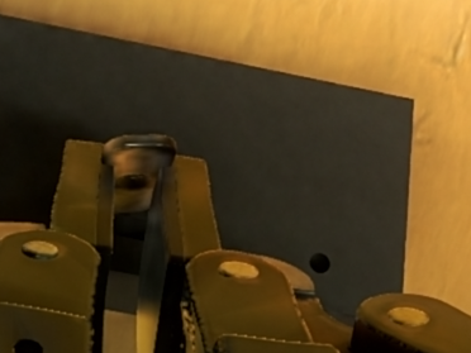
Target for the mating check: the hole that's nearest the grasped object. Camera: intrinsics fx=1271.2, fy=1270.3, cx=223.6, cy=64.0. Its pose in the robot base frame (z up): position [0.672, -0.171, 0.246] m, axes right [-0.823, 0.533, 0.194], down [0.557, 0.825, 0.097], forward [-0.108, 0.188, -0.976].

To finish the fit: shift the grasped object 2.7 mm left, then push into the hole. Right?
No. That move goes the wrong way. Twist the grasped object 13 degrees clockwise, as seen from its rear end. Shift the grasped object 2.7 mm right. Then slide it straight in.
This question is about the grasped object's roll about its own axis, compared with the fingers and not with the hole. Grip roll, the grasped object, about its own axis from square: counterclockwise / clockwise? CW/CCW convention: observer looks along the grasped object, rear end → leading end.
Counterclockwise
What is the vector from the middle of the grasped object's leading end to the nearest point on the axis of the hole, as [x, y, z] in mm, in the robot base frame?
[-1.7, 2.1, 0.4]
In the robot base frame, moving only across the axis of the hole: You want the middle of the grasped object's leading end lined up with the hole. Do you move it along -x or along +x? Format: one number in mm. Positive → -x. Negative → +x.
1.7
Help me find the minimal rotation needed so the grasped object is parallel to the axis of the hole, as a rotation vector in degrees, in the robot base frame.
[0, 0, 0]
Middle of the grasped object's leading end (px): (121, 207)
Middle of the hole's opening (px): (133, 227)
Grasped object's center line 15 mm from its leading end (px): (134, 170)
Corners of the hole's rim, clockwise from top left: (98, 210), (171, 224), (167, 245), (94, 231)
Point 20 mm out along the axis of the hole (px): (151, 180)
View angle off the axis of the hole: 21 degrees
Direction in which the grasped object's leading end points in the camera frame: [-0.19, 0.45, 0.87]
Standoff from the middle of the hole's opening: 6.7 mm
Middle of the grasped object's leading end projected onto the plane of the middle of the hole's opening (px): (116, 222)
